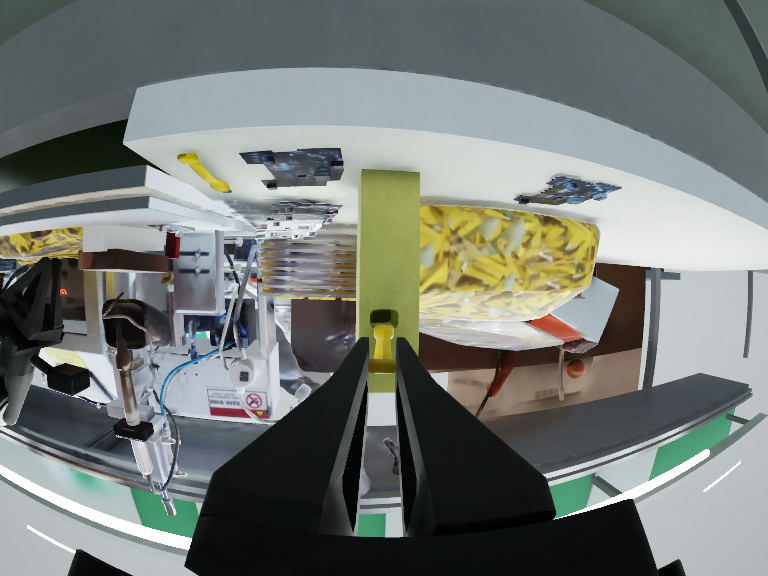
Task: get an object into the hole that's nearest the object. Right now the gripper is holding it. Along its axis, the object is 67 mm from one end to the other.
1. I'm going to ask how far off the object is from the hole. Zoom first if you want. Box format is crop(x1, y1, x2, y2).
crop(330, 260, 430, 360)
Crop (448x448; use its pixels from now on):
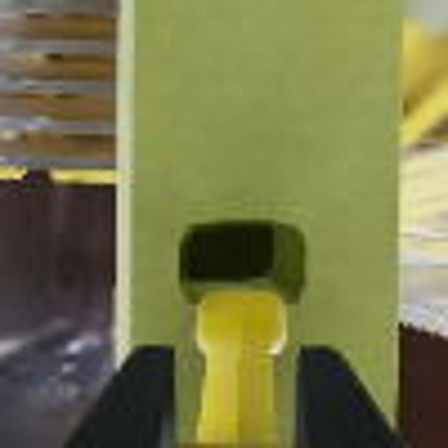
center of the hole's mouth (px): [243, 264]
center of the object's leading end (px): [242, 295]
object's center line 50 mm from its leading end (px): [237, 421]
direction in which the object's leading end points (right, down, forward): [0.01, -0.11, 0.99]
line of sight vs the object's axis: 13 deg
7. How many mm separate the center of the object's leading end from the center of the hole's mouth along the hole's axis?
Can't tell exactly from nearly end-on: about 0 to 10 mm. A side view would settle it.
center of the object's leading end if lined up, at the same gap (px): [245, 266]
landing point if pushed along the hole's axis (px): [240, 293]
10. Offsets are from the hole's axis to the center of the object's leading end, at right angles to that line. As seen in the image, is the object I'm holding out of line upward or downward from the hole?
downward
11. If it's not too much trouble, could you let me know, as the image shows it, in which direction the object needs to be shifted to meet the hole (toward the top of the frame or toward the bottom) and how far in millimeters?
Toward the top of the frame, 3.4 mm
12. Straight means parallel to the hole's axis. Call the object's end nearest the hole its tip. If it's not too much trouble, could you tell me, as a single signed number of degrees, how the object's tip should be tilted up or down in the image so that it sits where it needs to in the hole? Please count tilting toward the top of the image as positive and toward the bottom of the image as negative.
-5°
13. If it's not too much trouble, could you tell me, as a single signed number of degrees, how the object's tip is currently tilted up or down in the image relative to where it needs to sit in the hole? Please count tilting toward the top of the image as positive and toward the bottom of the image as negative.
+5°
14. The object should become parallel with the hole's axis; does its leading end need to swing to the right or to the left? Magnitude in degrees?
left, 7 deg
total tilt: 9 deg
